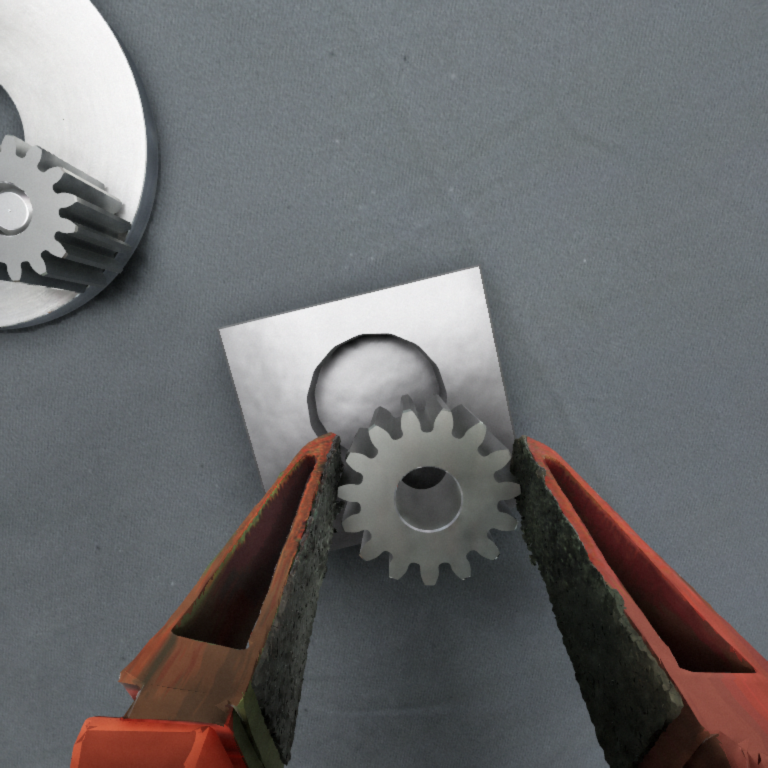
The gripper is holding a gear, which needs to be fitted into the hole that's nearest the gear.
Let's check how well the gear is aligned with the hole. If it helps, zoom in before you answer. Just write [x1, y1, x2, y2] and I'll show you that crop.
[230, 280, 610, 660]
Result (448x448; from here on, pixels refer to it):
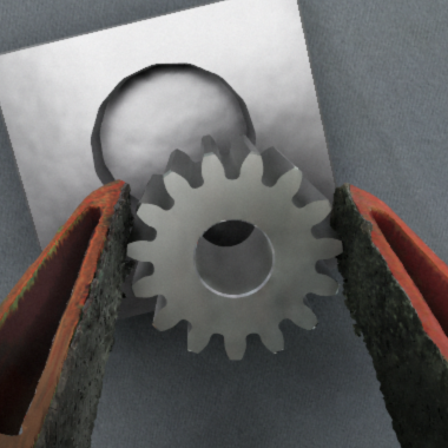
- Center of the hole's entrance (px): (173, 145)
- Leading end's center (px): (225, 216)
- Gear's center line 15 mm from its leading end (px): (230, 239)
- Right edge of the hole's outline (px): (256, 145)
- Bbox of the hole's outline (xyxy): [90, 62, 255, 224]
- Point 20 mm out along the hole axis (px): (173, 158)
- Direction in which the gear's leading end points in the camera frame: [0.04, -0.11, 0.99]

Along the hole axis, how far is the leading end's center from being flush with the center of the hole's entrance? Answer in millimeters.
Can't tell exactly from nearly end-on: about 13 to 26 mm. A side view would help.
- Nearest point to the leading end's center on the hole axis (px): (173, 155)
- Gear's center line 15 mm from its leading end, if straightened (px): (233, 239)
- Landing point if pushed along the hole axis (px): (219, 199)

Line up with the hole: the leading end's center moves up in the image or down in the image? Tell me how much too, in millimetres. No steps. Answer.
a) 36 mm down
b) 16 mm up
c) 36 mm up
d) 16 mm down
b

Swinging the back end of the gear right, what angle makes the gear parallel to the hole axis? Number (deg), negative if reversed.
3

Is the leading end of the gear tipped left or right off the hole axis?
Right
